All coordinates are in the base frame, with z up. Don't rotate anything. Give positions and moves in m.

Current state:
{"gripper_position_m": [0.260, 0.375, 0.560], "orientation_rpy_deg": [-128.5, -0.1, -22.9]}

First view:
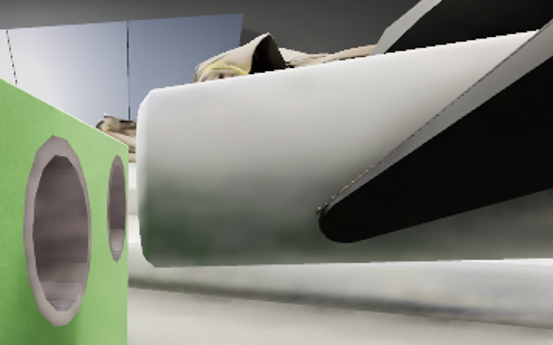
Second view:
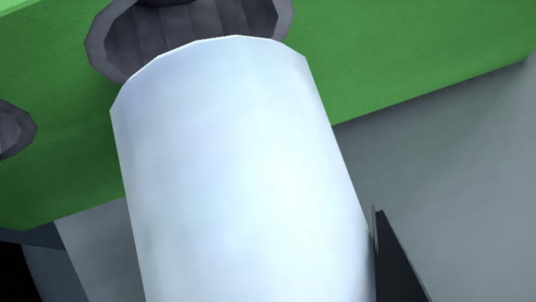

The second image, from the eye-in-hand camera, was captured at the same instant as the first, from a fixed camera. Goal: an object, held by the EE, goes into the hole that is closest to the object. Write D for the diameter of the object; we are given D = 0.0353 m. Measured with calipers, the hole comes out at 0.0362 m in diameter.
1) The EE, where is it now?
[0.260, 0.375, 0.560]
